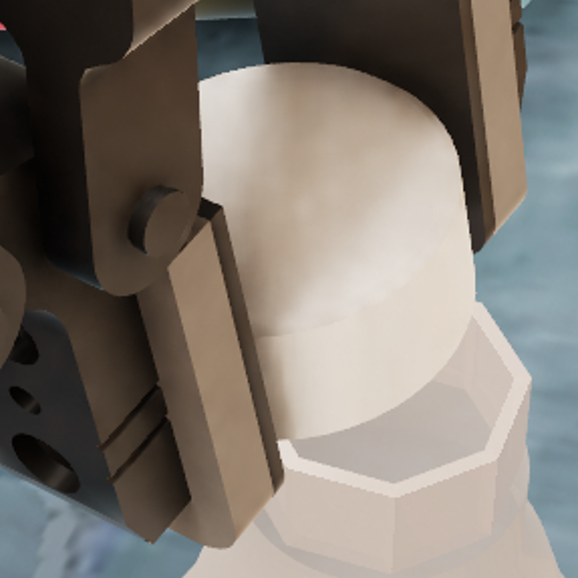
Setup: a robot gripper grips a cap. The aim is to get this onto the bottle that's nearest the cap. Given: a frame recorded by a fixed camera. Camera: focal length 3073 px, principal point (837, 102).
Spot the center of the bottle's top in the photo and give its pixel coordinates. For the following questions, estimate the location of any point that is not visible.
(387, 383)

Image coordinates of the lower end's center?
(295, 298)

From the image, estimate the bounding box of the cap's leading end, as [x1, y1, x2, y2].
[113, 167, 475, 439]

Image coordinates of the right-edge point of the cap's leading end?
(475, 285)

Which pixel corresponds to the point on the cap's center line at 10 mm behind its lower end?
(279, 218)

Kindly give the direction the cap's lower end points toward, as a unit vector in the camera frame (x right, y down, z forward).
[0.01, 0.70, 0.72]

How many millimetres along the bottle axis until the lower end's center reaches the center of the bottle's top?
10.4 mm

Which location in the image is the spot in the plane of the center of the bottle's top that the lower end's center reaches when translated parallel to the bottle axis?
(294, 377)

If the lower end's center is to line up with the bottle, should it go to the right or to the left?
right

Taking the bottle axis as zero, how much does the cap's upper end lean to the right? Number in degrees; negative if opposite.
-8

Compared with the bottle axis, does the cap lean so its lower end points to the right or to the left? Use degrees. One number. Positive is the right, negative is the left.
+8
